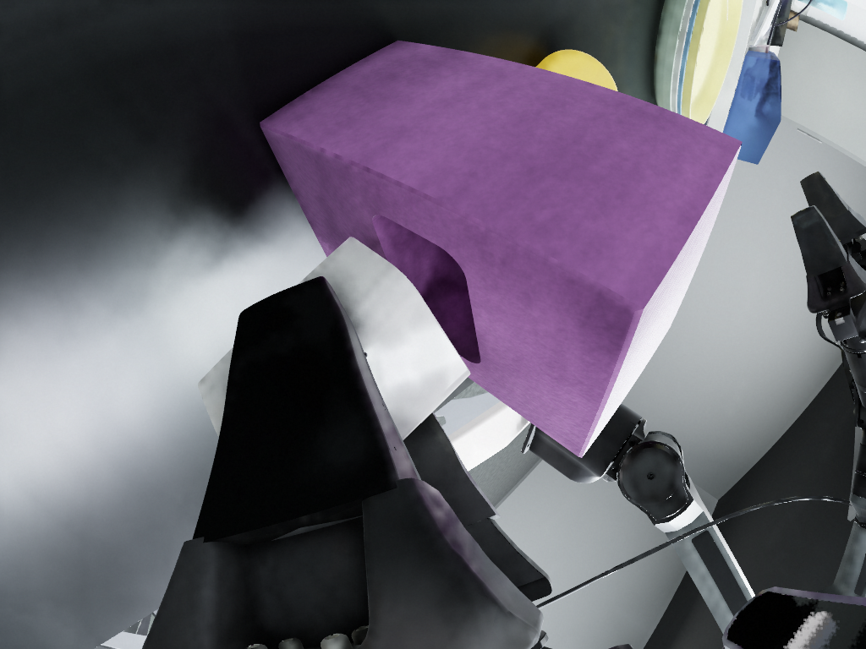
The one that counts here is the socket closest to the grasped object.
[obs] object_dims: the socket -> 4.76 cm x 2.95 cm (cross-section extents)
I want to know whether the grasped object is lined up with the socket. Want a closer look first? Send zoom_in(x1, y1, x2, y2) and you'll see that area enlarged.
zoom_in(270, 150, 530, 410)
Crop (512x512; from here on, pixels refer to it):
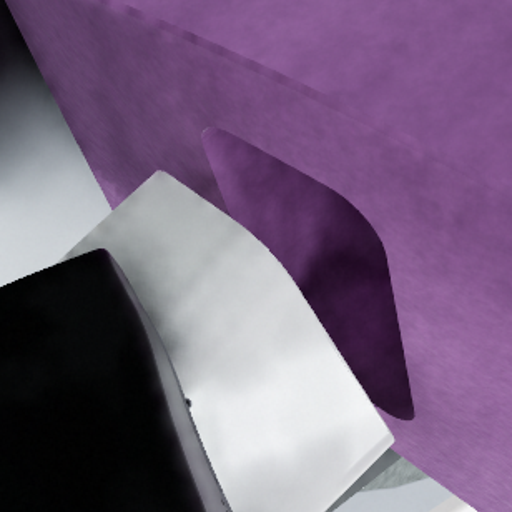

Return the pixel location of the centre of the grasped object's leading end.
(283, 314)

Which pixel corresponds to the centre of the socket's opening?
(315, 288)

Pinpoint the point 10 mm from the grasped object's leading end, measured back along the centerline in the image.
(226, 368)

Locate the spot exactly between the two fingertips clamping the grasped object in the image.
(144, 405)

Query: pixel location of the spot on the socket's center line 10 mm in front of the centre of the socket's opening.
(261, 341)

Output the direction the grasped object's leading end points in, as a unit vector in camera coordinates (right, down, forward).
[0.71, -0.69, 0.16]

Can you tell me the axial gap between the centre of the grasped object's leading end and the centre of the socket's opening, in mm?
5 mm

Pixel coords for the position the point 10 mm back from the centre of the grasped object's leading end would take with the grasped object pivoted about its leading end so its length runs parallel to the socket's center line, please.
(227, 368)

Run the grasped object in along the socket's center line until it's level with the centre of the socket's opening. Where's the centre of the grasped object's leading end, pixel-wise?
(311, 286)

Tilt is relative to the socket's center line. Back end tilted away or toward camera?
away

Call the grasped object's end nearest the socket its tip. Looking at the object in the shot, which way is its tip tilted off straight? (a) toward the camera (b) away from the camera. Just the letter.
a

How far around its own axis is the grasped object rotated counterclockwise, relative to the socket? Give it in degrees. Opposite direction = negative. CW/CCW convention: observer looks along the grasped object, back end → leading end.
9

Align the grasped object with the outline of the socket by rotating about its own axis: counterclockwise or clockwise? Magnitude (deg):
clockwise, 9°

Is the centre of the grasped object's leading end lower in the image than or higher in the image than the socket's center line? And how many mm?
higher, 1 mm
